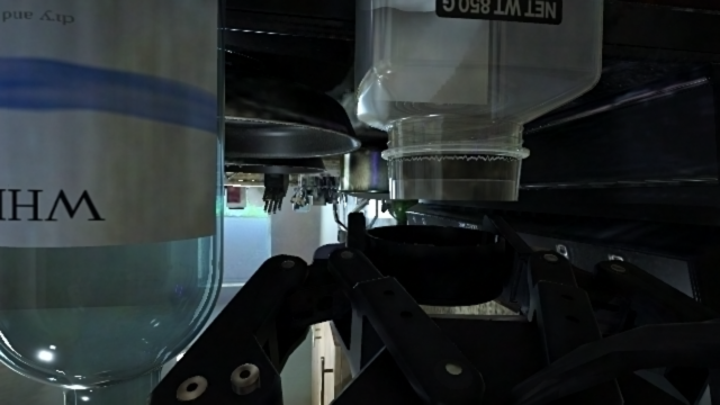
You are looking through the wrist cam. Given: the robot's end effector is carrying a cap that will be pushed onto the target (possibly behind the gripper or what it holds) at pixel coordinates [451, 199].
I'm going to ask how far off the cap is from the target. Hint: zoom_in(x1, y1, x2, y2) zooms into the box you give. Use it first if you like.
zoom_in(280, 60, 550, 330)
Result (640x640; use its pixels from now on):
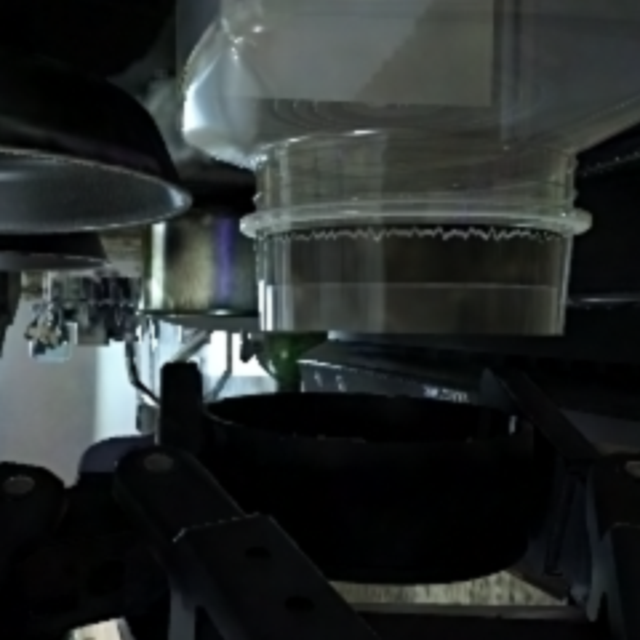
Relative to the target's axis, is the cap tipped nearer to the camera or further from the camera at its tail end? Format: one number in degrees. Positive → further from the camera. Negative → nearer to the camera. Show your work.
Leading end at (359, 412)
20 mm back along its center line: (355, 529)
If it were straight, that would be at (357, 530)
The difference has a component of 1.2 px further from the camera
At about 1.39 px/mm, that's 1.2 / 1.39 = 0.9 mm
Its tail end leans asin(0.9 / 20) = 3° that way, so its leading end points nearer to the camera
=> 3
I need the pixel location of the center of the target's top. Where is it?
(405, 331)
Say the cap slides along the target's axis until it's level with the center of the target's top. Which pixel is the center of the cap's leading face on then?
(361, 330)
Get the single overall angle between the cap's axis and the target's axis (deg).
3
